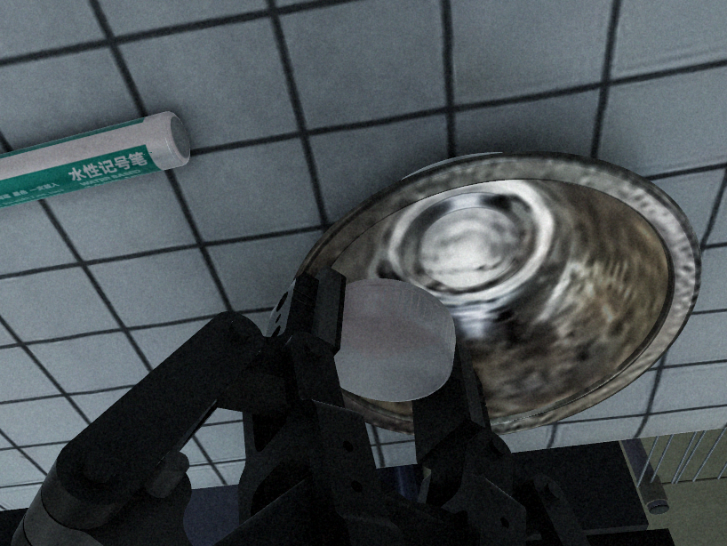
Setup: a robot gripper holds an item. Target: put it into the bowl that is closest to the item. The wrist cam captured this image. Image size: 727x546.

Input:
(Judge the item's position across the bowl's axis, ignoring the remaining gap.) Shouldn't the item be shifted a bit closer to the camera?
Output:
No
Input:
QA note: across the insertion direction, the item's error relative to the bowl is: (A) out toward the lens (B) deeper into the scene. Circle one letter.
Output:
A
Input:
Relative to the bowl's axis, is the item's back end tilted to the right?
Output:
No
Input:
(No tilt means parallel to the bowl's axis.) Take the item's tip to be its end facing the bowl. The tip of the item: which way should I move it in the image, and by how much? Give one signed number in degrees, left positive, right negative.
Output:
12°
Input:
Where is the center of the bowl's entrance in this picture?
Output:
[482, 332]
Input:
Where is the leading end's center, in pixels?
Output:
[387, 325]
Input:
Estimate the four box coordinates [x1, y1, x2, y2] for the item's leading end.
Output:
[323, 277, 454, 366]
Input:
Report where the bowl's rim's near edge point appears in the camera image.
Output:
[470, 183]
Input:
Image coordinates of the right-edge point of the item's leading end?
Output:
[454, 325]
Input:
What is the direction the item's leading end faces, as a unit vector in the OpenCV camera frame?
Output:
[0.18, -0.75, 0.64]
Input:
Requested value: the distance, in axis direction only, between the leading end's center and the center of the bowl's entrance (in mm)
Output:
10.0 mm
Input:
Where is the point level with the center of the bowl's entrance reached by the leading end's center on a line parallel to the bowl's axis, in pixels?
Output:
[385, 302]
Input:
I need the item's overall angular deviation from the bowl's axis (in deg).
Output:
12°
